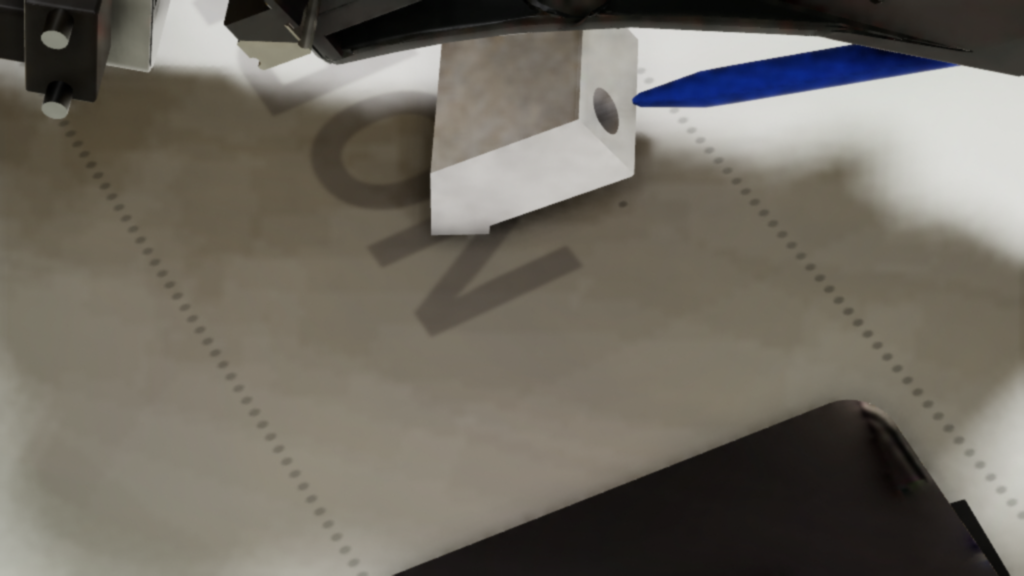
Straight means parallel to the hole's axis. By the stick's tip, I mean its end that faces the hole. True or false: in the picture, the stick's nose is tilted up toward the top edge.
True
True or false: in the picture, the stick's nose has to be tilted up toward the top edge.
False
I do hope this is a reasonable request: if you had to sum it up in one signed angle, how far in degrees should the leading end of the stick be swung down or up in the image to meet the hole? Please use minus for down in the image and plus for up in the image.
-10°
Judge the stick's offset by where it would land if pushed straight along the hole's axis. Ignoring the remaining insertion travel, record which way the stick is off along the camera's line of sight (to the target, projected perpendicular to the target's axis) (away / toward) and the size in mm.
Away, 1.7 mm
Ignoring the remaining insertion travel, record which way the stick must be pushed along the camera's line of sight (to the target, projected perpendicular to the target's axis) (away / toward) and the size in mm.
Toward, 1.7 mm
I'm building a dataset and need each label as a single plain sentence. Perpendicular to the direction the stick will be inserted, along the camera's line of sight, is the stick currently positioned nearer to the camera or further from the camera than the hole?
It is positioned further from the camera.
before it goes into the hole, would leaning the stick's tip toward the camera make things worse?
yes
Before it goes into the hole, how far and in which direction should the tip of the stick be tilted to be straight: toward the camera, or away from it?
8° away from the camera
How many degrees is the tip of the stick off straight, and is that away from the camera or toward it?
8°, toward the camera
